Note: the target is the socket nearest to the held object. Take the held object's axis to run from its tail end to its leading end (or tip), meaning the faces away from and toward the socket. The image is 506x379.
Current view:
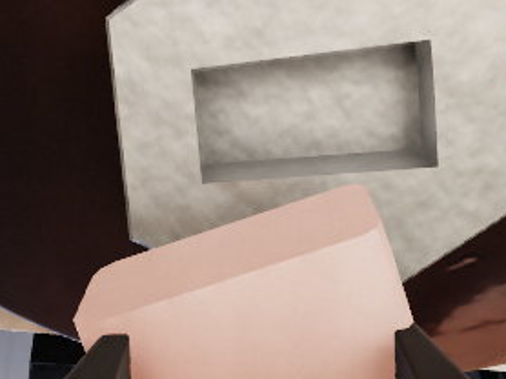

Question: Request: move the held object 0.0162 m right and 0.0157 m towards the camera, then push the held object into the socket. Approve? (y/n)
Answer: No. Twist the held object 13° clockwise, as seen from its tail end. Then make that move, and push it straight in.

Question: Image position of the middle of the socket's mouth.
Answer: [315, 114]

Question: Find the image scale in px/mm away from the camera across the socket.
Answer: 5.9

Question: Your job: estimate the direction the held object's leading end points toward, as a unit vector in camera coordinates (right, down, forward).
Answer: [0.05, -0.11, 0.99]

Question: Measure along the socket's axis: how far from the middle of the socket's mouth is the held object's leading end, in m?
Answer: Can't tell exactly from nearly end-on: about 0.0140 to 0.0280 m. A look from the side would help.

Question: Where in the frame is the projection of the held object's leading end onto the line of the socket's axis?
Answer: [336, 156]

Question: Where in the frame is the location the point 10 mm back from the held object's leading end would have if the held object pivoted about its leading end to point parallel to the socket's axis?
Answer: [251, 323]

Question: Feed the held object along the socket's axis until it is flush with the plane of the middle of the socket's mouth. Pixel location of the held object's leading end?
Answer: [243, 224]
